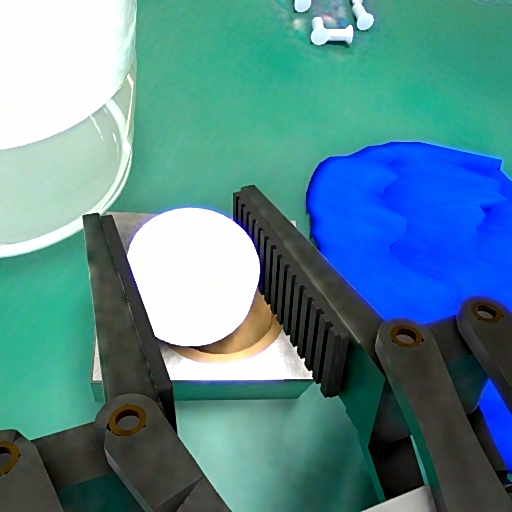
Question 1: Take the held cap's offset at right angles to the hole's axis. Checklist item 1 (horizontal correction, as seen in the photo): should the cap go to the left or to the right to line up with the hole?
Right
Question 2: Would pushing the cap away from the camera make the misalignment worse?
No
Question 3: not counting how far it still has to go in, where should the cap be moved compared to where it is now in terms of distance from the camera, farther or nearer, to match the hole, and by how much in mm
farther, 2.6 mm
